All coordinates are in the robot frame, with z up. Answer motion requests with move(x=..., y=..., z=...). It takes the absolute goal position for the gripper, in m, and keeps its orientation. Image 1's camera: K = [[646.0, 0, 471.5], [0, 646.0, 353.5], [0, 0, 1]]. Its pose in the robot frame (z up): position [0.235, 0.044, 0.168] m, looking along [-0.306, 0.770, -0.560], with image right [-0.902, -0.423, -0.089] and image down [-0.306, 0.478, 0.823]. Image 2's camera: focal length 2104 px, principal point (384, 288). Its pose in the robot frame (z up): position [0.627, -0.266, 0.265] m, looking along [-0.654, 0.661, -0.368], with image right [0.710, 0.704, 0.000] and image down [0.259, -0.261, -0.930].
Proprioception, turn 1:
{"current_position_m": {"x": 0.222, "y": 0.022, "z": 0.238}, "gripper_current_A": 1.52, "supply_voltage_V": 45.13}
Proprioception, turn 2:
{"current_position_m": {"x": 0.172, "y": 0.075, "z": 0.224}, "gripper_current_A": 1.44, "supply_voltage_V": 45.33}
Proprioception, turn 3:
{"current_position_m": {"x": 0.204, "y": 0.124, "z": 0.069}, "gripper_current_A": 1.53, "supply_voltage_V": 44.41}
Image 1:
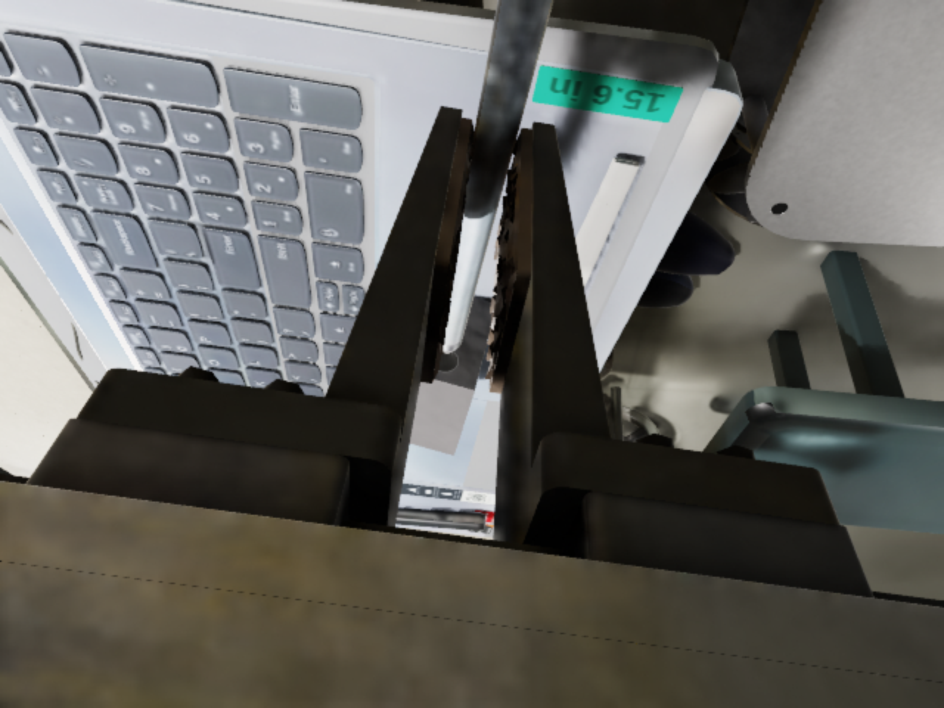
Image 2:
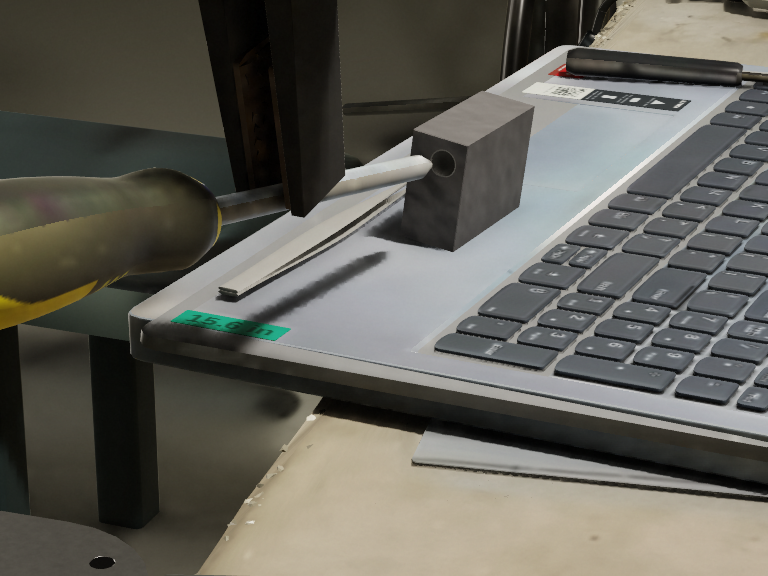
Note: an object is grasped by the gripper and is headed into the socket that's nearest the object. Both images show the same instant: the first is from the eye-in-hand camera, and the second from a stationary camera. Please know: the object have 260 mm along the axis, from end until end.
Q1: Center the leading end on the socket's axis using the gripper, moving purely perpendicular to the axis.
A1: move(x=0.204, y=0.124, z=0.066)

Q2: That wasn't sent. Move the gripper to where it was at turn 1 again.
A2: move(x=0.222, y=0.022, z=0.238)

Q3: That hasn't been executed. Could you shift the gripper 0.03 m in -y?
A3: move(x=0.204, y=0.094, z=0.069)

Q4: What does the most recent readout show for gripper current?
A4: 1.53 A
